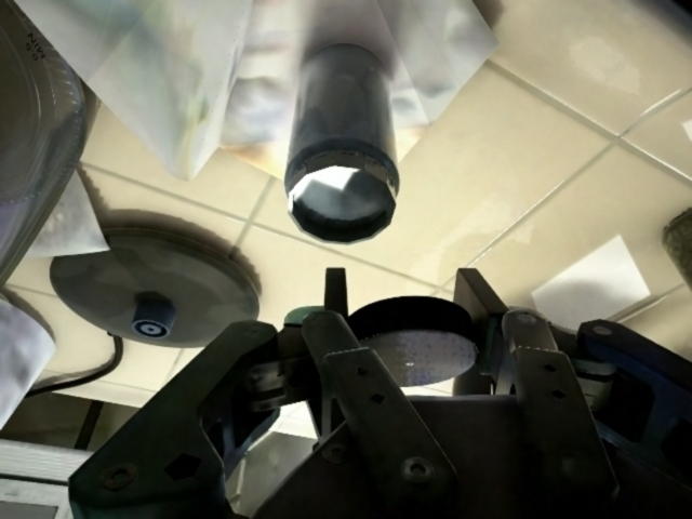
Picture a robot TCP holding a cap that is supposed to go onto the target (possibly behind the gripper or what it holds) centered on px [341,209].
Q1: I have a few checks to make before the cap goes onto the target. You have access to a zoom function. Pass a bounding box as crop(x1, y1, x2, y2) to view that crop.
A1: crop(180, 100, 490, 410)
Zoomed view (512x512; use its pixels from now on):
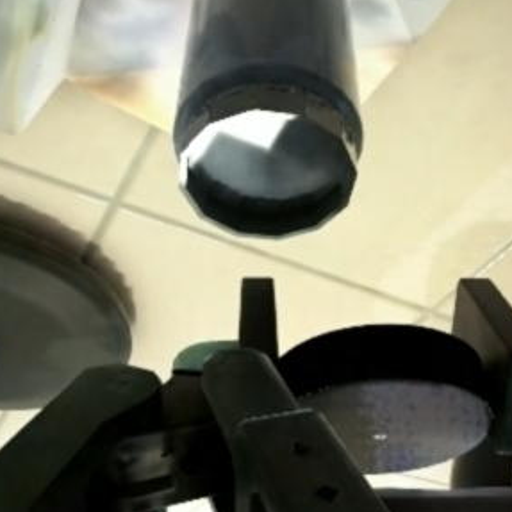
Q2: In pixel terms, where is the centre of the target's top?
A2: (267, 180)
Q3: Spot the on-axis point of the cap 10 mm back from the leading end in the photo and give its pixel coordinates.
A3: (378, 424)
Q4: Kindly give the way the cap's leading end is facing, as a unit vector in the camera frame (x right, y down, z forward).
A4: [-0.01, -0.80, 0.60]
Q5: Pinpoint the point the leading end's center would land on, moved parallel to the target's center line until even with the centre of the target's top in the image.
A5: (362, 251)
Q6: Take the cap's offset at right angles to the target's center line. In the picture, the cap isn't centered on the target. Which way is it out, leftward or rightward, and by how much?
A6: Rightward, 20.6 mm
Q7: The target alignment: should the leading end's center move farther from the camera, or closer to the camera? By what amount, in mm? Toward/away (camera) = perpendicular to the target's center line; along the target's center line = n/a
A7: 24.5 mm closer
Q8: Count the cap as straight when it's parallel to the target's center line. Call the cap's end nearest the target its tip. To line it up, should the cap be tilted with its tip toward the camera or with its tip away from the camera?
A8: Tilt it 3° with its tip away from the camera.
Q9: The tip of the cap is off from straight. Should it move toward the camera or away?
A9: away
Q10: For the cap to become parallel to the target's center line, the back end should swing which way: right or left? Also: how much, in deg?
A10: 1 degree left
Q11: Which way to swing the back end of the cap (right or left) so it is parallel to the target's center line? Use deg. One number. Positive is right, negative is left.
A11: -1
